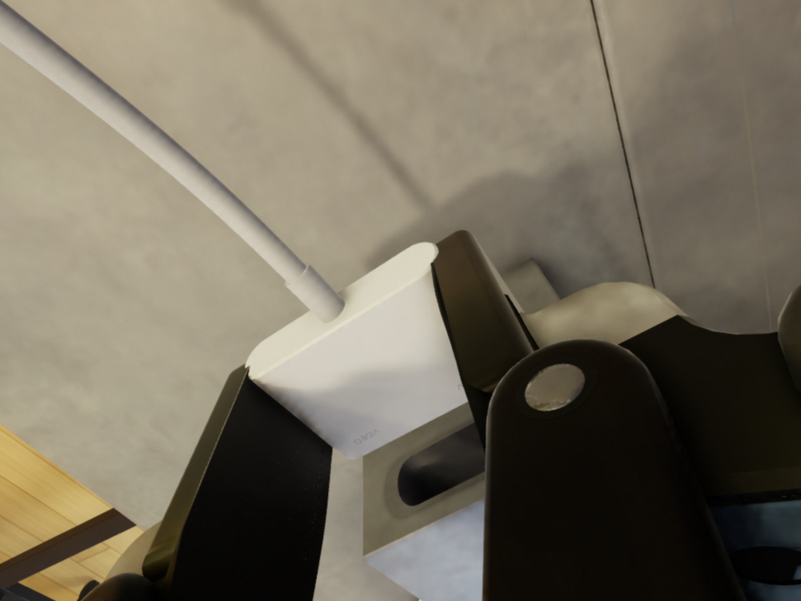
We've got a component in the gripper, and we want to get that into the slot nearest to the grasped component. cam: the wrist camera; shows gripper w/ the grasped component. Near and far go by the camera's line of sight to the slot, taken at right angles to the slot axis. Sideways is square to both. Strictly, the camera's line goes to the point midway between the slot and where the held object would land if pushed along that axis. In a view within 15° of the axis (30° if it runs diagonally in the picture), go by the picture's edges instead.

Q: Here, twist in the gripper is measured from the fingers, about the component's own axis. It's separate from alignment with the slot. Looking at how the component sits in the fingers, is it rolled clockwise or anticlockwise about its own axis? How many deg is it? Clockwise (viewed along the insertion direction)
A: clockwise, 1°

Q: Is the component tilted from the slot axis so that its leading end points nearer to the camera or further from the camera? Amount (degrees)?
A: further, 5°

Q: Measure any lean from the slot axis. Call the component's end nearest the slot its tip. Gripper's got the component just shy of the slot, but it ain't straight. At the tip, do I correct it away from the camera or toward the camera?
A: Toward

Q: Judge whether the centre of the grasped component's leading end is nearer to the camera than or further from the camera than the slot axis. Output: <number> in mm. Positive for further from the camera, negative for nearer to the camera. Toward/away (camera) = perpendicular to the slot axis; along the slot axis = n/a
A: -9.4

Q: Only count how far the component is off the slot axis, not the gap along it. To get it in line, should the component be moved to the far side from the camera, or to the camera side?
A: To the far side from the camera, 9.4 mm.
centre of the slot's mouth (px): (473, 448)
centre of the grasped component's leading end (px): (425, 406)
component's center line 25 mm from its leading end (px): (341, 323)
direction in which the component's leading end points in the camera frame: [0.56, 0.63, 0.53]
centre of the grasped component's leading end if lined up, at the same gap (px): (407, 381)
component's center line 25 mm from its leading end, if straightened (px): (338, 317)
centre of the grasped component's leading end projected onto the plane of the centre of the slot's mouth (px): (494, 476)
